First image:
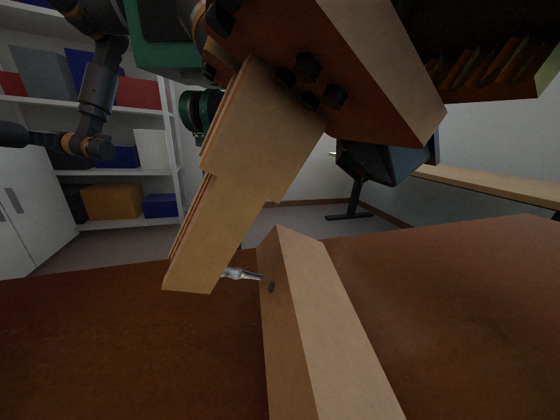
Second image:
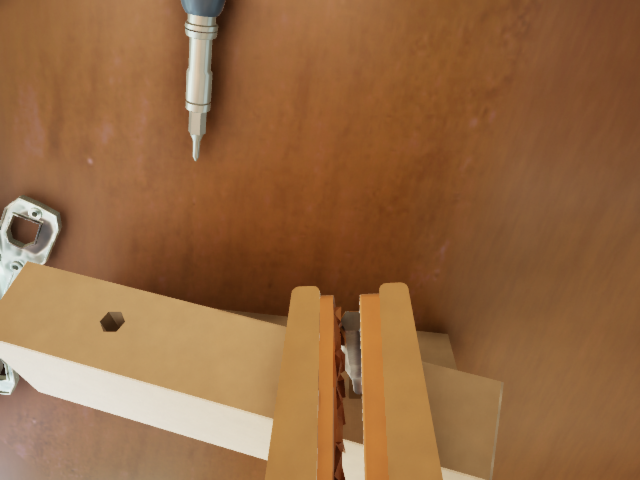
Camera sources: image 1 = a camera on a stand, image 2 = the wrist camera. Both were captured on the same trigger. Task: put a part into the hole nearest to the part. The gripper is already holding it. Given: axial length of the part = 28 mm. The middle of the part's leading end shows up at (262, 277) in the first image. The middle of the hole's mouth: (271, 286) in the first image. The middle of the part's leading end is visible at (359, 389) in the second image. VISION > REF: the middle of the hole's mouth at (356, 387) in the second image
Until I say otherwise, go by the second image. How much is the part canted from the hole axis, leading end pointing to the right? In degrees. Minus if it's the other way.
4

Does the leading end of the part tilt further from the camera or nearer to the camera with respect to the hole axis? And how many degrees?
0°

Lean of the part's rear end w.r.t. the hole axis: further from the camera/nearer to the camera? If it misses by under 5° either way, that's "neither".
neither

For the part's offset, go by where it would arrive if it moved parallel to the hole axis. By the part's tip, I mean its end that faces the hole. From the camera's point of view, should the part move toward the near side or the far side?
Toward the far side.

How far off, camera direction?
3 mm too close to the camera.
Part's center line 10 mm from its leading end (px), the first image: (239, 273)
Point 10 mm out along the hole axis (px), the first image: (249, 282)
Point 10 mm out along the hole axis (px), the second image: (357, 367)
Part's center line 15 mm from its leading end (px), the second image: (355, 356)
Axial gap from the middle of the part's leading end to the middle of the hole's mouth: 6 mm
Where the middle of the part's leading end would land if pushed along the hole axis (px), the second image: (358, 400)
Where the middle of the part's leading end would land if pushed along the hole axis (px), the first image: (274, 280)
